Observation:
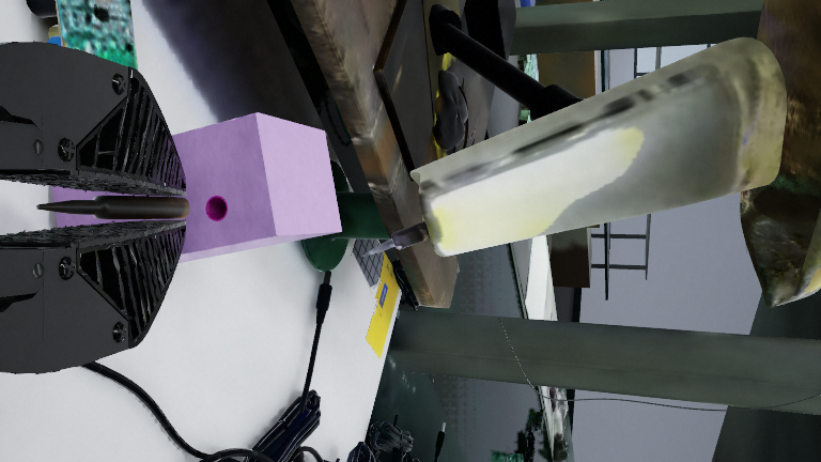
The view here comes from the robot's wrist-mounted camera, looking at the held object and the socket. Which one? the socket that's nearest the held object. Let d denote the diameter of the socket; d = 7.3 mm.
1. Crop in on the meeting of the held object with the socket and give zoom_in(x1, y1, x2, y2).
zoom_in(90, 120, 250, 280)
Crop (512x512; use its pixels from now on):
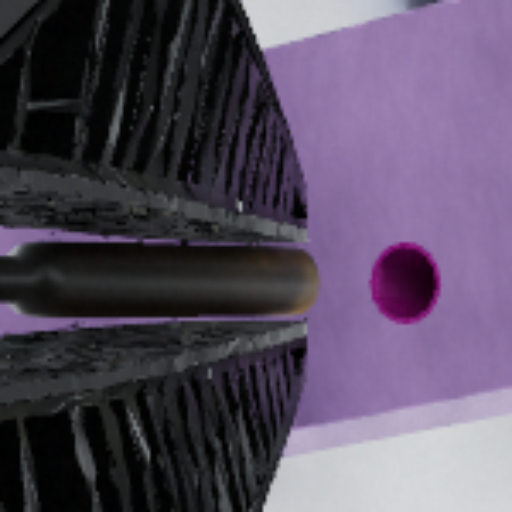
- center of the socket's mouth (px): (405, 283)
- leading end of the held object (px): (297, 281)
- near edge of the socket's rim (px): (436, 283)
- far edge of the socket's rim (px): (374, 282)
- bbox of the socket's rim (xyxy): [374, 247, 436, 319]
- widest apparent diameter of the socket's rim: 72 px
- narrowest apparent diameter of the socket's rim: 61 px
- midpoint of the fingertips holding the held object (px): (259, 281)
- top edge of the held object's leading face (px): (297, 246)
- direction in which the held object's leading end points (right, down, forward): [0.52, -0.02, 0.85]
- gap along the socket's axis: 14.8 mm
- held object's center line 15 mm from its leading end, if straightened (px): (191, 279)
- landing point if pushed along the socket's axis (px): (388, 282)
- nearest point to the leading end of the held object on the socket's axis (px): (314, 282)

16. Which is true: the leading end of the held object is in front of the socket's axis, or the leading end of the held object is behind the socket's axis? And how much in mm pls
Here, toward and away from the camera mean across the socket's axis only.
2.0 mm behind

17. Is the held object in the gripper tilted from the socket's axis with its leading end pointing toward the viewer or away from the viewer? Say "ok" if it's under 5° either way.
toward

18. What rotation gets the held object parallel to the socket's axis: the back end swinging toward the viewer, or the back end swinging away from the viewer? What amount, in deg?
13° toward
